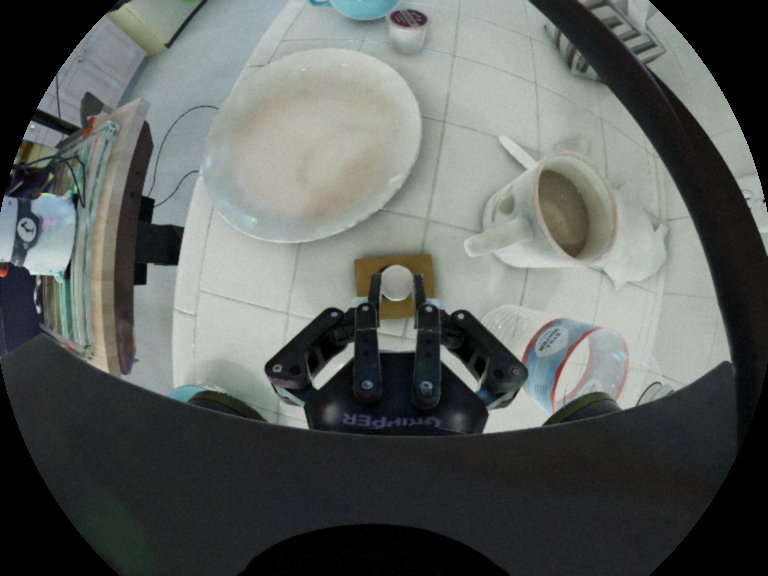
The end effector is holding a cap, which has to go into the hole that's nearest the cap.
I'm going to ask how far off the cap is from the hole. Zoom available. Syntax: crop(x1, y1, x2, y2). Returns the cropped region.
crop(340, 220, 440, 320)
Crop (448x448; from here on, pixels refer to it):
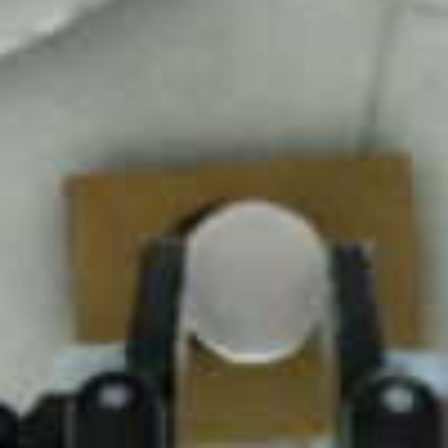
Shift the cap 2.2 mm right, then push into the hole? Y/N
No. That move goes the wrong way. Tilt the cap's rear end 7 degrees down in the image, pivoting on its leading end. Move the cap 2.2 mm left. Then guide it straight in.
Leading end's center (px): (252, 286)
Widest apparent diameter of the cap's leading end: 151 px
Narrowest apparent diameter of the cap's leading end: 149 px
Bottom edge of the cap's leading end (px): (252, 362)
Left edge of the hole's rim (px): (154, 279)
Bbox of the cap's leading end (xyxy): [176, 211, 327, 362]
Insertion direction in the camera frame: [0.00, -0.05, 1.00]
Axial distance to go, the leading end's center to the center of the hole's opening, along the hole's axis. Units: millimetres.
Unclear from nearly end-on: probably 18 to 42 mm. A side view would help.
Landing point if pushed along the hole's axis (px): (245, 281)
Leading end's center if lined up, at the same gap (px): (239, 283)
